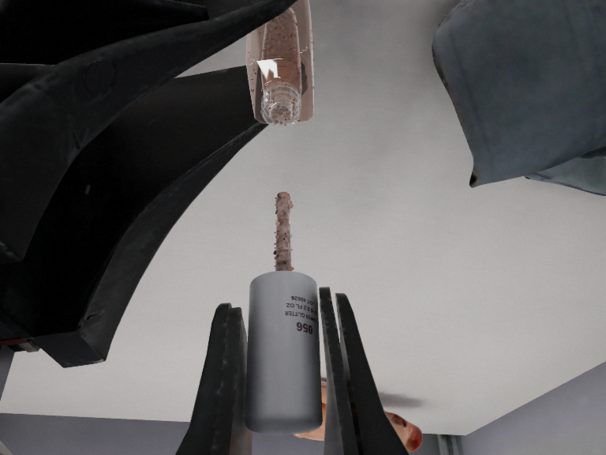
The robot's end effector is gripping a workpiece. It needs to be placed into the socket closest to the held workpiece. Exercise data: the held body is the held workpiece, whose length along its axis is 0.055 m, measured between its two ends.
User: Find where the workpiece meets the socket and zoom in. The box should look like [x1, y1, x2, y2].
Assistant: [170, 60, 450, 340]
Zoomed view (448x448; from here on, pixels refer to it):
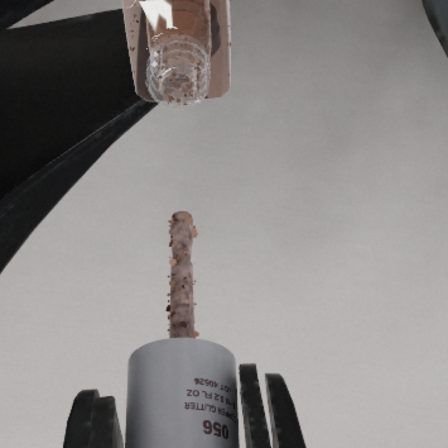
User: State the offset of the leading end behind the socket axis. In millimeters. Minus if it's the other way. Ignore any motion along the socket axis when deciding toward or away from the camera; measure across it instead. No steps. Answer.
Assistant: -5.4
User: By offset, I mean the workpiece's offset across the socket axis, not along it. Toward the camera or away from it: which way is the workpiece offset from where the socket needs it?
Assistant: Toward
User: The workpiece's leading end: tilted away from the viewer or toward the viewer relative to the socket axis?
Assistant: toward
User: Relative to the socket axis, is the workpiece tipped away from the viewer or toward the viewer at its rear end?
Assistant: away
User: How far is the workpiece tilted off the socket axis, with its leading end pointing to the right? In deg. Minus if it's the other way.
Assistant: 0
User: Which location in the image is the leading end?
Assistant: (182,213)
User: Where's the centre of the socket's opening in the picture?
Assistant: (178,89)
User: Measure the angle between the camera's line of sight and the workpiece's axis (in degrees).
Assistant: 53 deg
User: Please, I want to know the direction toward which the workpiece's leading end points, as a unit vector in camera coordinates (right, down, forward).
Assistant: [-0.02, -0.84, 0.54]
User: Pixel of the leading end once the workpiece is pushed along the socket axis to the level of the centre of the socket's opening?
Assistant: (180,65)
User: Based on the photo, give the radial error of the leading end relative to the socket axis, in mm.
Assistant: 5.5 mm
